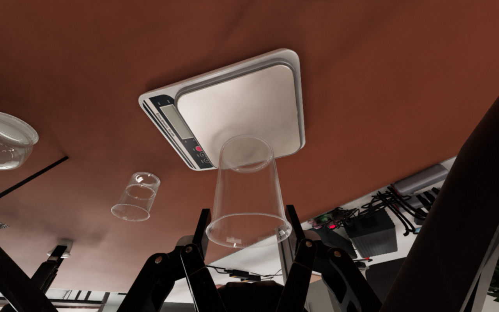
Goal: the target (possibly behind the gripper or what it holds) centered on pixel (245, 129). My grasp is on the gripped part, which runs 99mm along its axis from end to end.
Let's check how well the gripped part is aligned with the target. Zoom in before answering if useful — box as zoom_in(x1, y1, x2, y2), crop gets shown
zoom_in(170, 30, 420, 280)
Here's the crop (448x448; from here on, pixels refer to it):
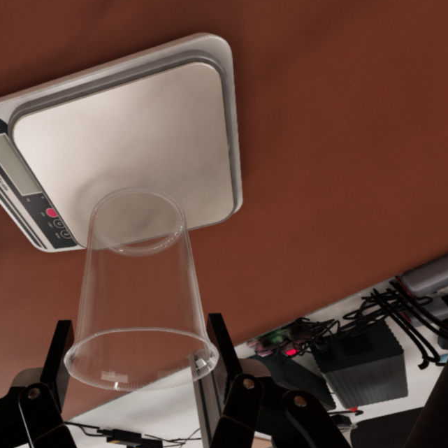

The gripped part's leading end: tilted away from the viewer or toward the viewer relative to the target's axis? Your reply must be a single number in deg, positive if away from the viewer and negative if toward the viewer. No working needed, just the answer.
-1

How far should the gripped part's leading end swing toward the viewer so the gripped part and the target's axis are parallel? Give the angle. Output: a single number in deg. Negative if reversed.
-1

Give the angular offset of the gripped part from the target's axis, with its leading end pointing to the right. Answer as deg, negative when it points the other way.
1

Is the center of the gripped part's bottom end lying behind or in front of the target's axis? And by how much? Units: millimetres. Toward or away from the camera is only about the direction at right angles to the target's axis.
behind, 16.4 mm

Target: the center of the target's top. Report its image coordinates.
(136, 177)

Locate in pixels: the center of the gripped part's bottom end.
(137, 222)

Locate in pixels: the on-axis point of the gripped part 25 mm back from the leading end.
(138, 249)

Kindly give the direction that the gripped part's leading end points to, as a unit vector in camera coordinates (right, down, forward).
[-0.03, -0.71, 0.71]

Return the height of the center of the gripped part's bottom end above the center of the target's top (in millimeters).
30.1 mm

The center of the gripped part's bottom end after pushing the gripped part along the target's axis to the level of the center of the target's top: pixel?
(136, 195)
